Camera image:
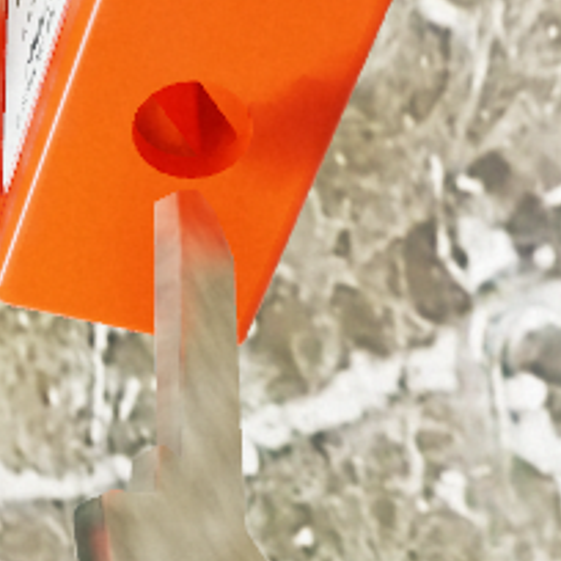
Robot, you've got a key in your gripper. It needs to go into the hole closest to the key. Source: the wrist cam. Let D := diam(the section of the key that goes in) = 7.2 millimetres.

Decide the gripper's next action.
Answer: Move the key 2.9 mm toward the camera. Then push it straight in.

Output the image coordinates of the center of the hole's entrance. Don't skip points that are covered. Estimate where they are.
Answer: [192, 130]

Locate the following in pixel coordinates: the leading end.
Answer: [193, 206]

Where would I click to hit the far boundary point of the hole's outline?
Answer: [195, 178]

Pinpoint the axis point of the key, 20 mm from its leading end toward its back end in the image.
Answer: [198, 402]

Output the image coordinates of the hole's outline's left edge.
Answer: [131, 134]

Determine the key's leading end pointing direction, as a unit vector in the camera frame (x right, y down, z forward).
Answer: [-0.03, -0.70, 0.72]

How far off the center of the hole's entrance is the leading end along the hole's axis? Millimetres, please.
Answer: 4.8 mm

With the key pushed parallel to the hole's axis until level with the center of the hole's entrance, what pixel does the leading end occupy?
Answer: [191, 163]

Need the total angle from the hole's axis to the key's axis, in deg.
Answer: 1
